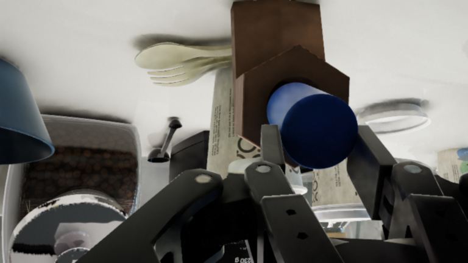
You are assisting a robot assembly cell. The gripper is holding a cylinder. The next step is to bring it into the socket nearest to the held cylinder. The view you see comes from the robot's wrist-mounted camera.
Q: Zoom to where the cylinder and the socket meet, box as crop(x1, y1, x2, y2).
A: crop(220, 10, 370, 160)
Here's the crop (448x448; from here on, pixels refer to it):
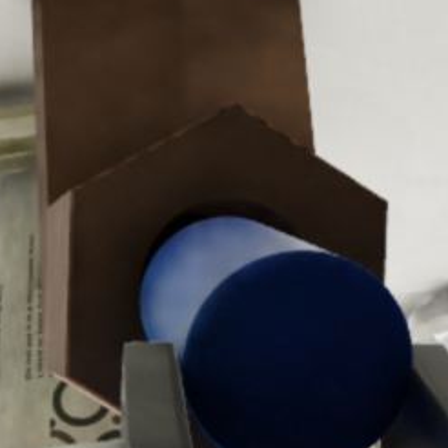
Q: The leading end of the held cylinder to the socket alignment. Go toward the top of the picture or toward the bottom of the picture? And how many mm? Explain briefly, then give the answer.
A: Leading end at (224, 300), socket at (229, 288)
Gap along the axis ≈ 5.4 mm
Pushed straight in, it lands at (216, 301)
Its miss has a component of 12.5 px toward the bottom of the picture
Scale that way ≈ 5.53 px/mm
Offset = 12.5 / 5.53 = 2.3 mm
=> 2.3 mm up
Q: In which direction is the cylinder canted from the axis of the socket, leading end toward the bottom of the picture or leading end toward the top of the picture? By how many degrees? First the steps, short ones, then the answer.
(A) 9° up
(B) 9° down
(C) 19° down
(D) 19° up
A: Leading end at (224, 300)
50 mm back along its center line: (281, 352)
If it were straight, that would be at (316, 296)
The difference has a component of 56.1 px toward the bottom of the picture
At about 7.34 px/mm, that's 56.1 / 7.34 = 7.6 mm
Its rear end leans asin(7.6 / 50) = 9° that way, so its leading end points toward the top of the picture
=> A
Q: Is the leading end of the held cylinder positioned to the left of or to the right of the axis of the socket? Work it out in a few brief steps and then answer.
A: Leading end at (224, 300), socket at (229, 288)
Gap along the axis ≈ 5.4 mm
Pushed straight in, it lands at (216, 301)
Its miss has a component of 12.7 px to the left
Scale that way ≈ 5.43 px/mm
Offset = 12.7 / 5.43 = 2.3 mm
=> Left
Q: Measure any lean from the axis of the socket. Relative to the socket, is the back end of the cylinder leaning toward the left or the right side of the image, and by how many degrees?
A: Toward the left side, 5 degrees
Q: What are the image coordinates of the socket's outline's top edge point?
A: (229, 198)
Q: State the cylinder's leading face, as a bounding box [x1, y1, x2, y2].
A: [139, 216, 308, 383]
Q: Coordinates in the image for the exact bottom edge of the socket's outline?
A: (228, 378)
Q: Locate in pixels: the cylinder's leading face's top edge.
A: (226, 216)
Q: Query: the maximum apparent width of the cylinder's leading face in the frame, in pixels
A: 171
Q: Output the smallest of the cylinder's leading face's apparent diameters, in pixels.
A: 164
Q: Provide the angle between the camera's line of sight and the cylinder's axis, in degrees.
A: 12
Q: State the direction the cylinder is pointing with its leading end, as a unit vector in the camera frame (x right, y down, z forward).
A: [-0.01, -0.19, 0.98]
